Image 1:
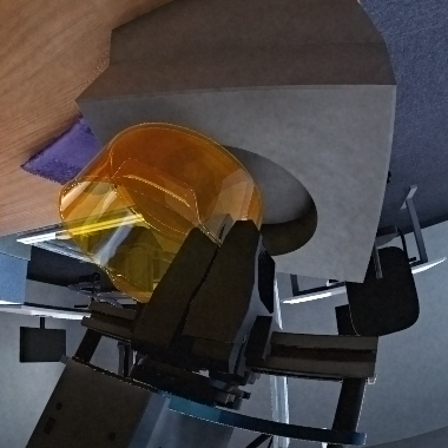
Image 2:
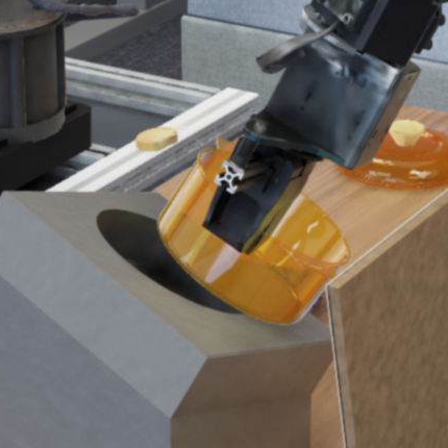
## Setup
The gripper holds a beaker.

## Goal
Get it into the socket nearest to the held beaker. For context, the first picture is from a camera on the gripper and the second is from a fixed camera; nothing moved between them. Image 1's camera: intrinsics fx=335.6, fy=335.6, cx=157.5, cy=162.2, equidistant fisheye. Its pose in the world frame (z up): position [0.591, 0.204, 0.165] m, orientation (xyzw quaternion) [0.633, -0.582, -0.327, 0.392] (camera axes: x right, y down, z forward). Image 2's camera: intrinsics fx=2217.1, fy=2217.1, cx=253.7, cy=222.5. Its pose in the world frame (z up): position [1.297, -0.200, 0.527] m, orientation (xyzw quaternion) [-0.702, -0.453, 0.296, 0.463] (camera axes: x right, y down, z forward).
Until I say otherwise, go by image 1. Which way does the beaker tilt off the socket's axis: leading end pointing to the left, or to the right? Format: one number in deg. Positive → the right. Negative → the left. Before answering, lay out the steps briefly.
Leading end at [180, 192]
30 mm back along its center line: [151, 240]
If it were straight, that would be at [153, 244]
The difference has a component of 2.9 px to the left
At about 2.36 px/mm, that's 2.9 / 2.36 = 1.2 mm
Its rear end leans asin(1.2 / 30) = 2° that way, so its leading end points to the right
=> 2

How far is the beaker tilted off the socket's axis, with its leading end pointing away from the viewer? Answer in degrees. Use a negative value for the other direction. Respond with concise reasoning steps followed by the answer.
Leading end at [180, 192]
30 mm back along its center line: [151, 240]
If it were straight, that would be at [153, 244]
The difference has a component of 2.3 px toward the viewer
At about 0.98 px/mm, that's 2.3 / 0.98 = 2.3 mm
Its rear end leans asin(2.3 / 30) = 4° that way, so its leading end points away from the viewer
=> 4

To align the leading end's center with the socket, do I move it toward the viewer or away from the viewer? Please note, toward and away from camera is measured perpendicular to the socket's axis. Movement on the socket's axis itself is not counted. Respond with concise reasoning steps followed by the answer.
Image 1: leading end at [180, 192], socket at [231, 209]
Image 2: leading end at [228, 270], socket at [176, 260]
Let g be the gap along the axis, d the offset away from image 1's camera, and s the offset to the right in image 1
s ≈ -25.7 mm
In image 1 it looks 0.9 mm out along the axis: 0.82 g + 0.56 d + 0.05 s = 0.9
In image 2 it looks 22.6 mm across the axis (right is positive): -0.58 d - 0.81 s = 22.6
Solving: g = 4.8 mm, d = -3.1 mm
=> Away

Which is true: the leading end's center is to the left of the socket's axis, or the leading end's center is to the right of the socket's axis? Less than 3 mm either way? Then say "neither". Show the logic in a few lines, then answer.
Leading end at [180, 192], socket at [231, 209]
Gap along the axis ≈ 4.7 mm
Pushed straight in, it lands at [184, 185]
Its miss has a component of 53.4 px to the left
Scale that way ≈ 2.08 px/mm
Offset = 53.4 / 2.08 = 25.7 mm
=> Left
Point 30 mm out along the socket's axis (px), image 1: [210, 262]
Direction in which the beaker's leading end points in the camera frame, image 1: [0.45, -0.62, 0.64]
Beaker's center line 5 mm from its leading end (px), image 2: [234, 261]
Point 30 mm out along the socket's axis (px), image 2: [209, 206]
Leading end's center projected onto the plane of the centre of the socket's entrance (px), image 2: [223, 278]

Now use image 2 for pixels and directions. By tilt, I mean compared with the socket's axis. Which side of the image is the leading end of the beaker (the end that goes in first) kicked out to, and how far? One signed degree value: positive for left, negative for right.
5°

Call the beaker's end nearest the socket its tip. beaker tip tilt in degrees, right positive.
-5
